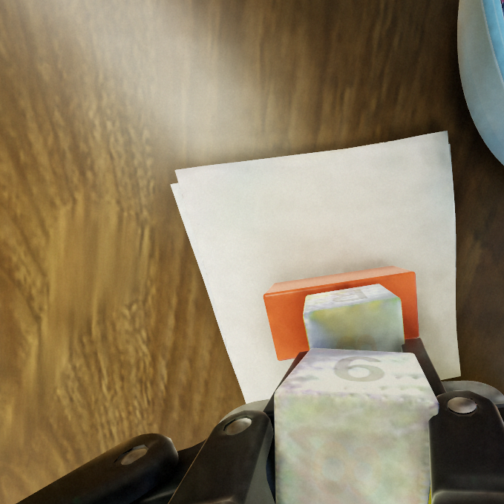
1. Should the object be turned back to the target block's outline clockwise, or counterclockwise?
counterclockwise
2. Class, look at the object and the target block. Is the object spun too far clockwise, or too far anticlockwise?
clockwise
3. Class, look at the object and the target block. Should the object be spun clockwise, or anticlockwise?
anticlockwise
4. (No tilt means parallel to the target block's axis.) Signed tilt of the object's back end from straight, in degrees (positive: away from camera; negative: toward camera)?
-9°
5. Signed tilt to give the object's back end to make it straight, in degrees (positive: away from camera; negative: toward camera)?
+9°
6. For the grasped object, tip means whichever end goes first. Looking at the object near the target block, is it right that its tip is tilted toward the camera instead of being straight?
No
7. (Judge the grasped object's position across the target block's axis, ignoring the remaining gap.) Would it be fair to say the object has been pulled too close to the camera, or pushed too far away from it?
pushed
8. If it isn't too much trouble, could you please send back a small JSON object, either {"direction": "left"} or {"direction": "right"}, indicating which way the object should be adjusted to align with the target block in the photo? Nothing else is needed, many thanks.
{"direction": "right"}
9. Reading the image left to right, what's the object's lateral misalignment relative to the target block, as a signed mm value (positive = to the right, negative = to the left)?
-5 mm
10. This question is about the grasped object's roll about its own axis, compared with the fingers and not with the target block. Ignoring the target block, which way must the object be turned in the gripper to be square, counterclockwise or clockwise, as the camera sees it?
It must be turned counterclockwise in the gripper.
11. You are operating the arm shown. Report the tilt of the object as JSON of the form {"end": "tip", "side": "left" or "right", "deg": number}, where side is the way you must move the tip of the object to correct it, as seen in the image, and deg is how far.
{"end": "tip", "side": "left", "deg": 10}
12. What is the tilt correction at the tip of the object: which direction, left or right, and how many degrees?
Left, 10°
